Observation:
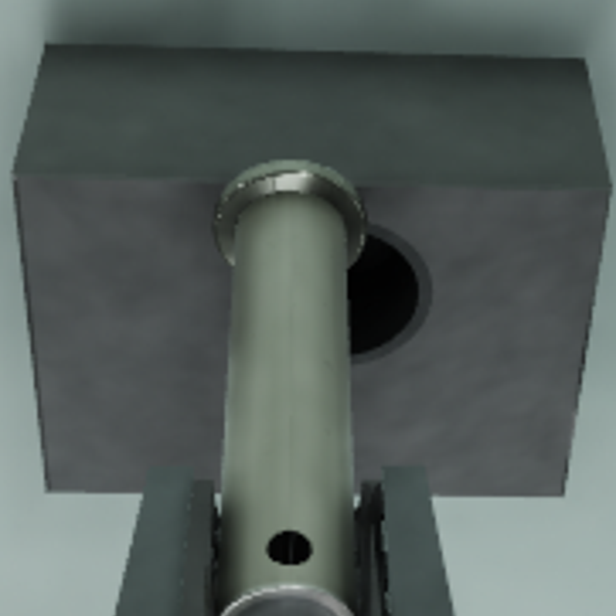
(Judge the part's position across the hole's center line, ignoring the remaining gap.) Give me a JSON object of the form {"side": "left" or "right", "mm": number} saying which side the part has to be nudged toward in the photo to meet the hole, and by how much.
{"side": "right", "mm": 6}

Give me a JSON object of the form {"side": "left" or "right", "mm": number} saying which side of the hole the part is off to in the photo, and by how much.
{"side": "left", "mm": 6}

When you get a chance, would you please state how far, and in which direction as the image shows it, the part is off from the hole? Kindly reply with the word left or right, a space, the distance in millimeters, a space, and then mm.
left 6 mm

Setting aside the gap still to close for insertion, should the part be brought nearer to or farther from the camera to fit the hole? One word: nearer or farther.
farther

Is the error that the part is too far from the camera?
No
